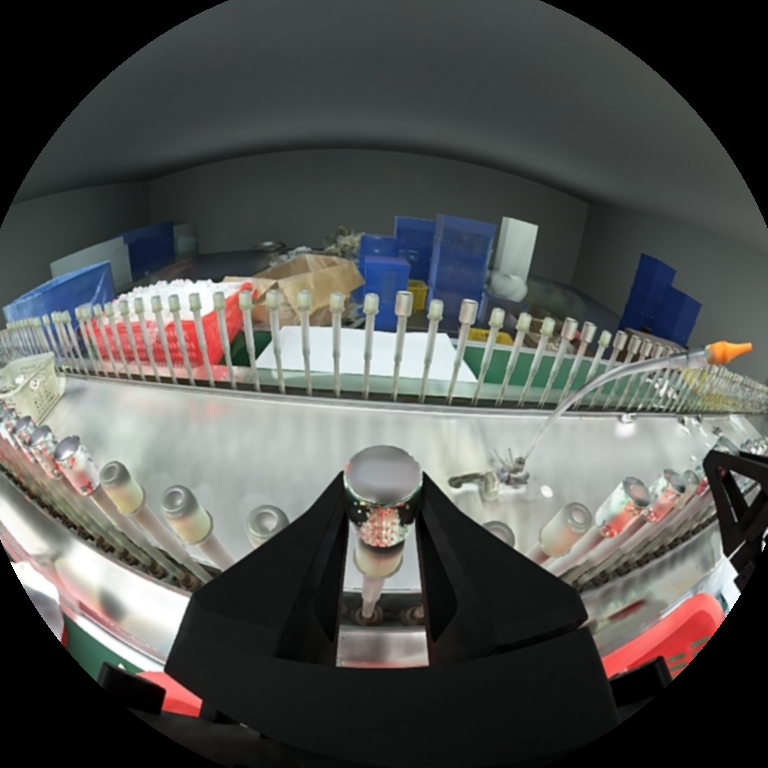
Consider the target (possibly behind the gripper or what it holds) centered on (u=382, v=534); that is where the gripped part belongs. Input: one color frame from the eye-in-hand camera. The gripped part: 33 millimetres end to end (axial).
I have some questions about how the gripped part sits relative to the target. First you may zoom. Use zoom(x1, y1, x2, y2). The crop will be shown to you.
zoom(300, 440, 440, 580)
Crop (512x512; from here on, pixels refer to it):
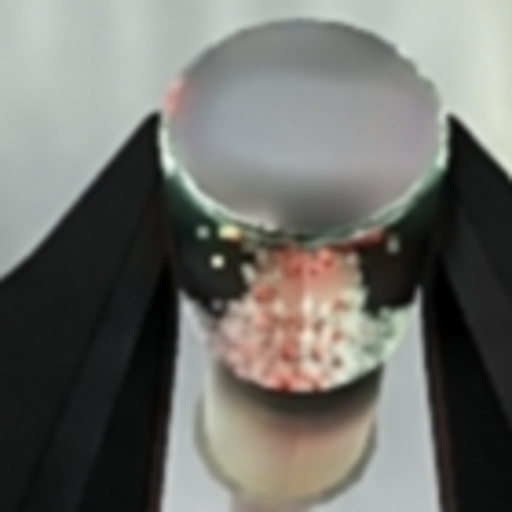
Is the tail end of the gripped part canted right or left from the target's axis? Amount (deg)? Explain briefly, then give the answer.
Leading end at [299, 287]
30 mm back along its center line: [303, 133]
If it were straight, that would be at [326, 130]
The difference has a component of 21.7 px left
At about 11.26 px/mm, that's 21.7 / 11.26 = 1.9 mm
Its tail end leans asin(1.9 / 30) = 4° that way, so its leading end points right
So: Left, 4 degrees
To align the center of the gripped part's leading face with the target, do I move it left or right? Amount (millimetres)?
Right, 1.3 mm
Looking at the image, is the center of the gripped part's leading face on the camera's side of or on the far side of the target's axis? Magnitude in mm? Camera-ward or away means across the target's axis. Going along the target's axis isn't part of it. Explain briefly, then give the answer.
Leading end at [299, 287], target at [300, 345]
Gap along the axis ≈ 5.6 mm
Pushed straight on, it lands at [295, 309]
Its miss has a component of 34.9 px away from the camera
Scale that way ≈ 7.57 px/mm
Offset = 34.9 / 7.57 = 4.6 mm
So: Far side, 4.6 mm
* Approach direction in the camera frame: [-0.08, 0.82, 0.57]
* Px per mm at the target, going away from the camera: 7.7
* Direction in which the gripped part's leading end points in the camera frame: [-0.02, 0.81, 0.58]
